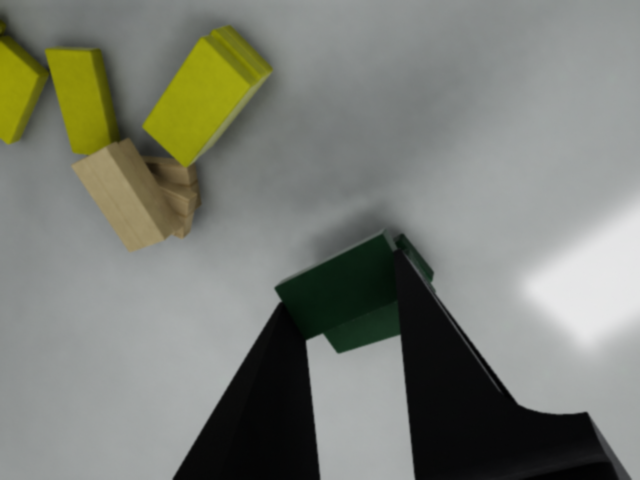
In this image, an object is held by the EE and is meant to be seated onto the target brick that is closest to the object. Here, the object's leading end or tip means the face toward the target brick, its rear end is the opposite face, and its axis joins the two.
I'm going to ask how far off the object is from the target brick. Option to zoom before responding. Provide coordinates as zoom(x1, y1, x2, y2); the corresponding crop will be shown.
zoom(160, 70, 500, 410)
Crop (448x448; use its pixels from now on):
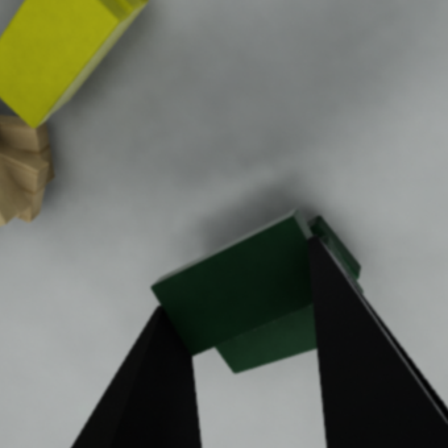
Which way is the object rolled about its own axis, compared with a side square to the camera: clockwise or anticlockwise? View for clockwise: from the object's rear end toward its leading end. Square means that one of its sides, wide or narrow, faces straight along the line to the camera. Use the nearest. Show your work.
Across its leading end, its midline runs from [225, 244] to [266, 315]
Square to the camera, that would run from [211, 257] to [281, 303]
So it's rolled about 29° clockwise
So: clockwise
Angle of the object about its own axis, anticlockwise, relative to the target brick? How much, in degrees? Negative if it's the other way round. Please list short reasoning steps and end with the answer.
Across its leading end, its midline runs from [225, 244] to [266, 315]
Matched to the target brick, that would run from [225, 244] to [266, 316]
So it's rolled about 1° anticlockwise
So: 1
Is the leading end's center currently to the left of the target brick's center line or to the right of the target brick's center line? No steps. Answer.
left
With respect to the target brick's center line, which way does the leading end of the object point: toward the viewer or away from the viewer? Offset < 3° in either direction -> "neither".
away
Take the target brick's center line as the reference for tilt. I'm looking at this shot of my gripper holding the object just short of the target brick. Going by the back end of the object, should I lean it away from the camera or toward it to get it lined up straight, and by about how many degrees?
Away from the camera, 12°
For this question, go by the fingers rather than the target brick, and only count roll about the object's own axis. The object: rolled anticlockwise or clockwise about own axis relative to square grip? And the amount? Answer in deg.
anticlockwise, 1°
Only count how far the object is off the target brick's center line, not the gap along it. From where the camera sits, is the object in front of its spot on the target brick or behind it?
in front
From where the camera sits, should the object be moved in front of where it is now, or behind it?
behind
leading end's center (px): [246, 280]
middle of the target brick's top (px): [275, 328]
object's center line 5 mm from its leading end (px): [241, 287]
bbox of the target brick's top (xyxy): [193, 272, 364, 376]
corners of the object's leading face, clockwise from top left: [159, 277], [298, 207], [340, 283], [199, 345]
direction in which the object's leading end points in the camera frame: [0.29, -0.29, 0.91]
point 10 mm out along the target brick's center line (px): [267, 352]
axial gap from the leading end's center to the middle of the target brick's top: 6.6 mm
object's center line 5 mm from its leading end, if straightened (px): [241, 291]
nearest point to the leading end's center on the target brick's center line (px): [270, 343]
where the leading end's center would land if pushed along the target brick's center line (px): [252, 266]
